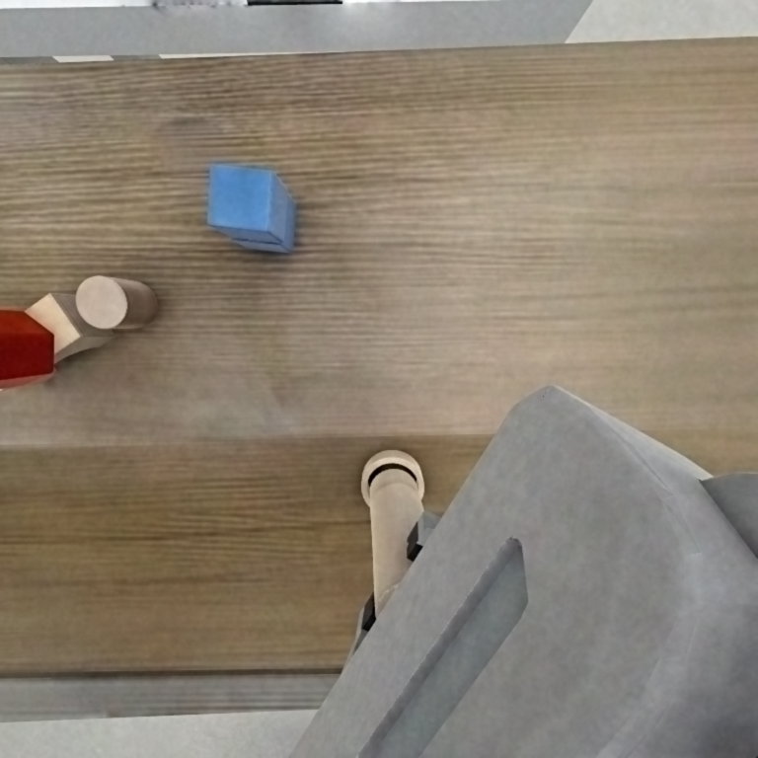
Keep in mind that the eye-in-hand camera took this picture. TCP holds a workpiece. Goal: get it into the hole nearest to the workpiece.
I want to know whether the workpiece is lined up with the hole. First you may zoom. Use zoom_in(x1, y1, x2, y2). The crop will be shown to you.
zoom_in(290, 420, 490, 620)
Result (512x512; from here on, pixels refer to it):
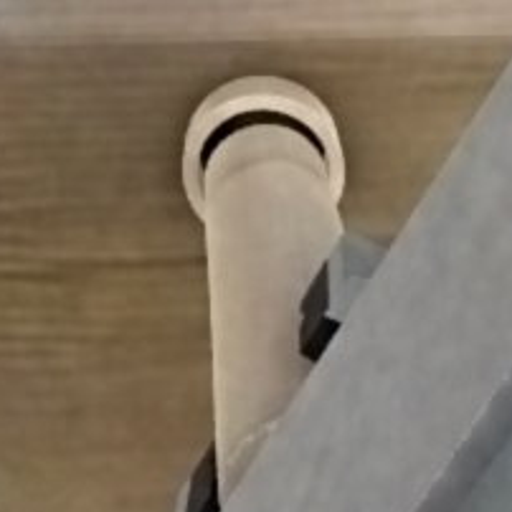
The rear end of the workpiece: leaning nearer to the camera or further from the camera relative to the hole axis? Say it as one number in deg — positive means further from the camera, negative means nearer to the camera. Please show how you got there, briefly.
If it were straight, the workpiece would be seen about 26° from end-on
It's seen about 31° from end-on
Its rear end leans 31 - 26 = 5° further from the camera, so its leading end points nearer to the camera
Answer: 5
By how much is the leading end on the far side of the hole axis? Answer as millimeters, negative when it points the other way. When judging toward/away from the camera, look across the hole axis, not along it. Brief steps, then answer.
Leading end at [265, 179], hole at [263, 172]
Gap along the axis ≈ 7.5 mm
Pushed straight in, it lands at [264, 165]
Its miss has a component of 7.2 px nearer to the camera
Scale that way ≈ 3.8 px/mm
Offset = 7.2 / 3.8 = 1.9 mm
Answer: -1.9
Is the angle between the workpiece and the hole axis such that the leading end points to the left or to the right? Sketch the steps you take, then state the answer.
Leading end at [265, 179]
50 mm back along its center line: [286, 318]
If it were straight, that would be at [272, 298]
The difference has a component of 13.0 px to the right
At about 5.29 px/mm, that's 13.0 / 5.29 = 2.5 mm
Its rear end leans asin(2.5 / 50) = 3° that way, so its leading end points to the left
Answer: left
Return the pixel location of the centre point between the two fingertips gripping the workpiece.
[302, 374]
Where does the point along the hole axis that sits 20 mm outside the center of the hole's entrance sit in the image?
[265, 211]
